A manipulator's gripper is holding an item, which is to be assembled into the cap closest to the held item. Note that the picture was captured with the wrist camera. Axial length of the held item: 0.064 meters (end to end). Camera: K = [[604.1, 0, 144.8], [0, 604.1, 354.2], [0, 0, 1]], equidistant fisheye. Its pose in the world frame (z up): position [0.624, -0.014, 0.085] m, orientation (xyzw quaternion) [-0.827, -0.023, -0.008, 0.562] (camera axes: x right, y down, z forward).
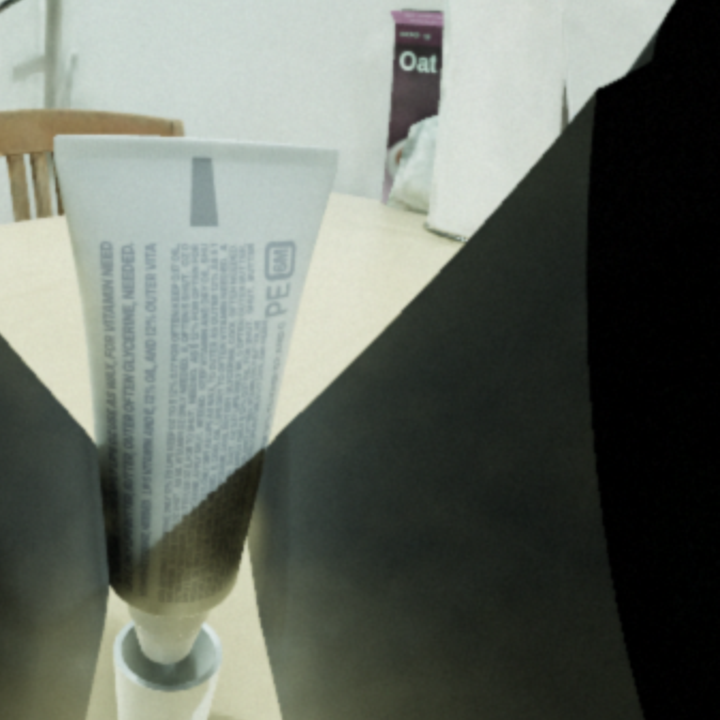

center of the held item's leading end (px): [165, 646]
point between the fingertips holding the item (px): [174, 499]
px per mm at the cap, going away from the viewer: 5.3
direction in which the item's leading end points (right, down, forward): [-0.03, 0.90, 0.44]
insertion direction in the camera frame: [-0.04, 0.93, 0.37]
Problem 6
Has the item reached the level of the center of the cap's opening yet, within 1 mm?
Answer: yes
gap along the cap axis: 1 mm
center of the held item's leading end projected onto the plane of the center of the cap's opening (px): [165, 650]
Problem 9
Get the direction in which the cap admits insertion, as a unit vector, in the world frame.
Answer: [0.00, 0.00, -1.00]
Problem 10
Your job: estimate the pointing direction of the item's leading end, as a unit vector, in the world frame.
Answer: [0.01, 0.07, -1.00]
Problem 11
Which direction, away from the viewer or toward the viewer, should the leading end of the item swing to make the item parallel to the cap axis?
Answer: toward
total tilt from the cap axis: 4°
